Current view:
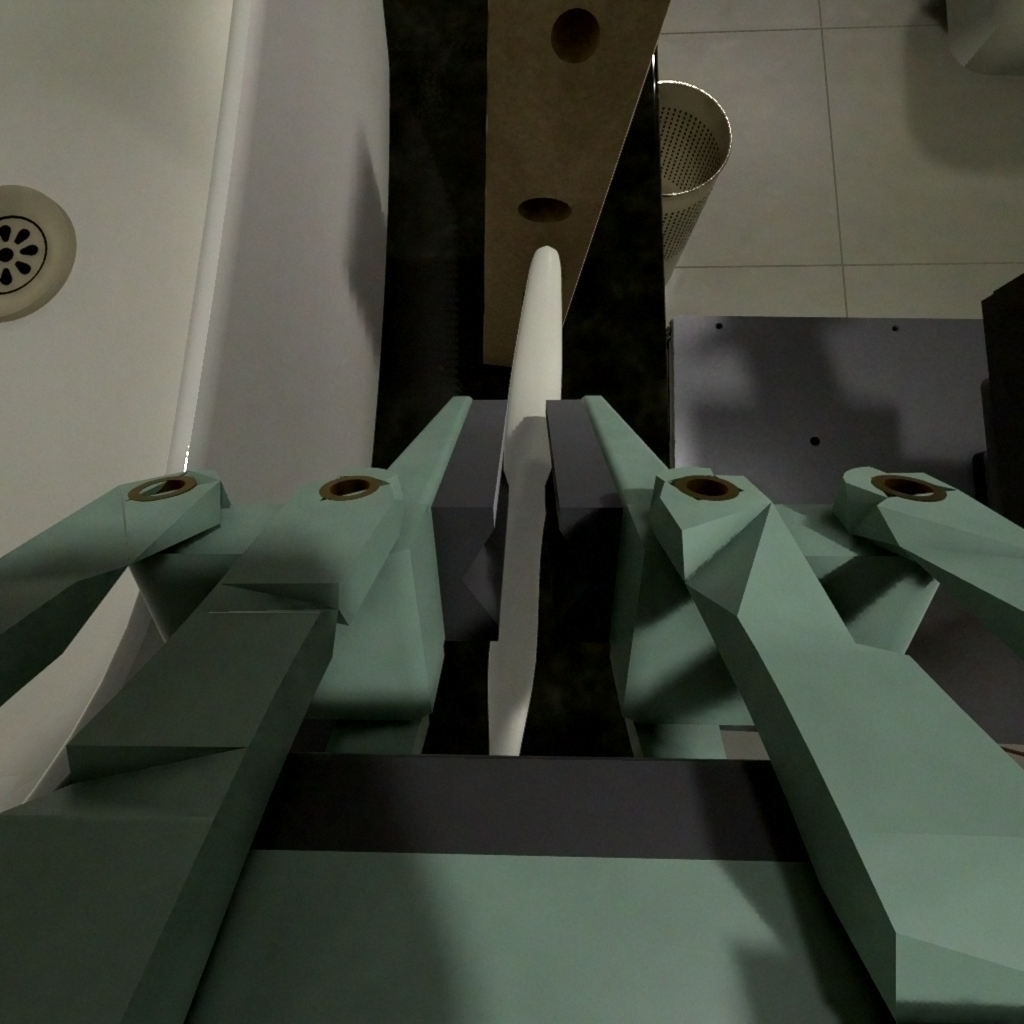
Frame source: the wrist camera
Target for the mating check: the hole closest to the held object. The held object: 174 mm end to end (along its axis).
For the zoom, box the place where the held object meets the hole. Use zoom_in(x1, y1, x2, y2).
zoom_in(390, 80, 720, 410)
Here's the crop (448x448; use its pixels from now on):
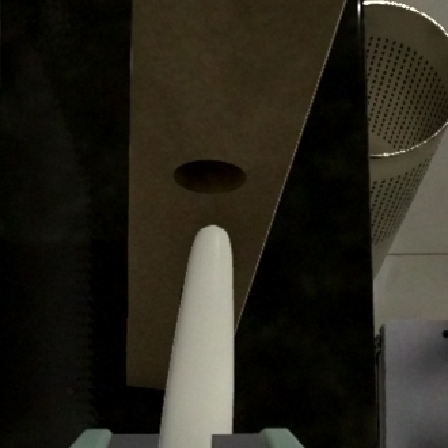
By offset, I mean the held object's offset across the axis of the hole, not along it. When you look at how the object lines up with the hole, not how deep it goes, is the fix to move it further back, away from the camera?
Yes
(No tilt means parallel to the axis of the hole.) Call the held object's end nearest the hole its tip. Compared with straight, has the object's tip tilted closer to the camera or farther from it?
Farther from the camera.
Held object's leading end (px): (213, 227)
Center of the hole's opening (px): (209, 177)
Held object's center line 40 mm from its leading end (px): (196, 425)
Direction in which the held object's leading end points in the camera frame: [0.09, -0.98, 0.20]
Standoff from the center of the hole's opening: 11.6 mm
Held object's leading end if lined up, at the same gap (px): (205, 232)
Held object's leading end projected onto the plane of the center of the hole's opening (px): (218, 171)
